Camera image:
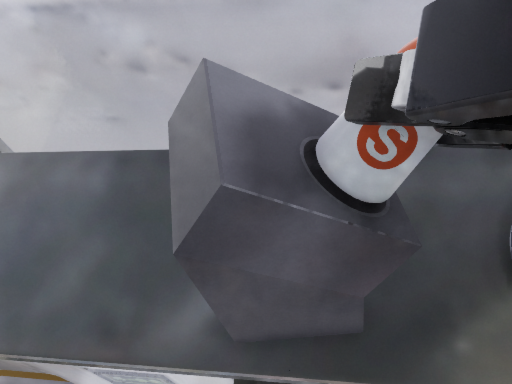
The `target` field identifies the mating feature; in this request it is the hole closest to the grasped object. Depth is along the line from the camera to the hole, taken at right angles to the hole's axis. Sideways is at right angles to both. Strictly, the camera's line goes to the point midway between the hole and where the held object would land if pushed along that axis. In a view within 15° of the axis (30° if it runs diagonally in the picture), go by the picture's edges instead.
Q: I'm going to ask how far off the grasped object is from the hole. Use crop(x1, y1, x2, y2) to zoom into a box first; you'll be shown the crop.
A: crop(230, 80, 410, 260)
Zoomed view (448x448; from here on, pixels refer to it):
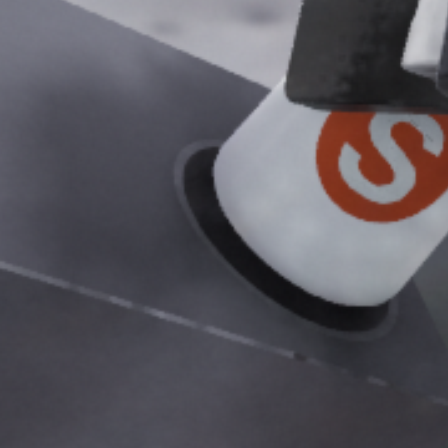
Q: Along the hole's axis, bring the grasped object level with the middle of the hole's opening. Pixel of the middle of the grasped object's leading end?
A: (294, 234)
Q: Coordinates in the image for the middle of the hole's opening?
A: (288, 235)
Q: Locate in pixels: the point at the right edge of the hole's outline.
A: (385, 318)
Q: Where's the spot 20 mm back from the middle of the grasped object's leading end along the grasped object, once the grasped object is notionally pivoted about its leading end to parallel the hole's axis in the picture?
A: (379, 139)
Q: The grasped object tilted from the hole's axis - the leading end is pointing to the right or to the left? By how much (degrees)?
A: 0°
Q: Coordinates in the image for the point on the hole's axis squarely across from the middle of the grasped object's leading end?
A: (290, 232)
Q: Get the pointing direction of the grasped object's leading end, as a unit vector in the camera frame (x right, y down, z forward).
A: [-0.50, 0.67, 0.55]
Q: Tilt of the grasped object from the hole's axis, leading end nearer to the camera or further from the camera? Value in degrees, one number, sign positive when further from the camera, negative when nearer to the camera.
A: 0
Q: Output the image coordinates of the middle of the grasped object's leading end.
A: (297, 232)
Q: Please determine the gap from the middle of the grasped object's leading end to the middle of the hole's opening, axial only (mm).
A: 0.6 mm
